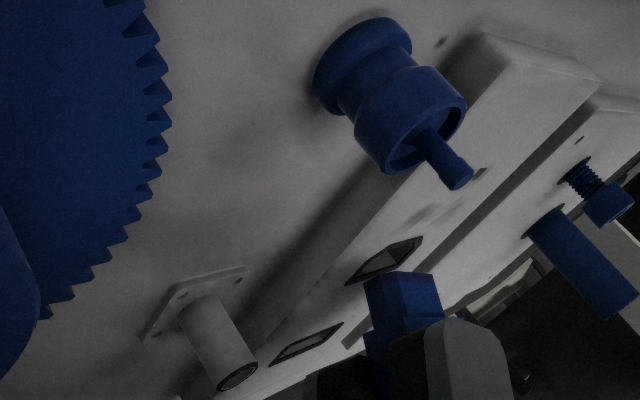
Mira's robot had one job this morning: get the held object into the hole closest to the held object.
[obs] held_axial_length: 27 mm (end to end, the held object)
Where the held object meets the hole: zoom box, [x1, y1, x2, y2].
[320, 220, 470, 370]
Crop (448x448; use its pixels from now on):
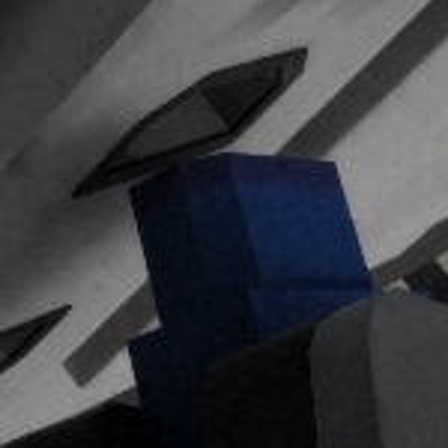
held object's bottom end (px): (243, 175)
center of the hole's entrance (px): (204, 117)
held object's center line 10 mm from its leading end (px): (278, 303)
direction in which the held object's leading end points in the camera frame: [-0.20, -0.89, 0.42]
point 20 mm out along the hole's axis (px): (369, 332)
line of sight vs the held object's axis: 75 deg
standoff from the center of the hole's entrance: 5 mm
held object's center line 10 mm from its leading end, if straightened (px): (326, 282)
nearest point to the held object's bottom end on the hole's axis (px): (246, 171)
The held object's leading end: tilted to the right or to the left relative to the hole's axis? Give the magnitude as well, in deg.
right, 22 deg
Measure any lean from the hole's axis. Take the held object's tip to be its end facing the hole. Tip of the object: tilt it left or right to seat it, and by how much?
Left by 22°
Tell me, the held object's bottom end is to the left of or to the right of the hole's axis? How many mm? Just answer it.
0 mm
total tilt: 22 deg
